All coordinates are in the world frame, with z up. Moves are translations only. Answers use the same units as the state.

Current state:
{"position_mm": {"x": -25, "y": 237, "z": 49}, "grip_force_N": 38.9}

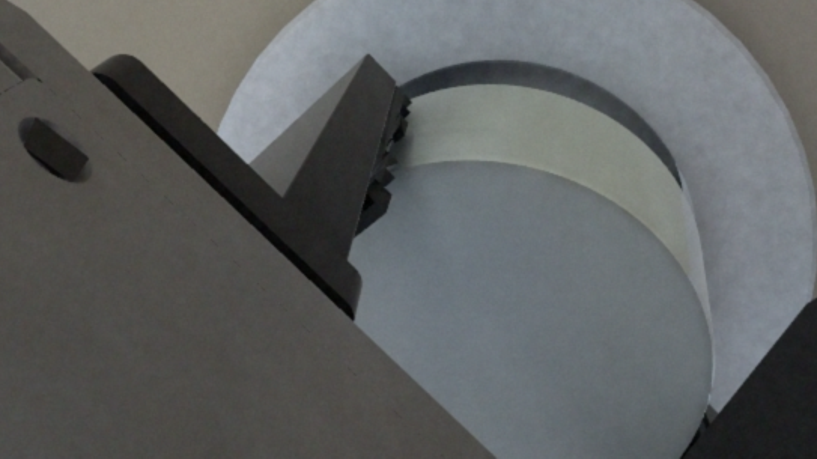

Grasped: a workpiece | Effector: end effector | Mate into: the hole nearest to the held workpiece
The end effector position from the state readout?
{"x": -25, "y": 237, "z": 49}
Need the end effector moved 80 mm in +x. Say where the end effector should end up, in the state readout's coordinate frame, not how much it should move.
{"x": 55, "y": 237, "z": 49}
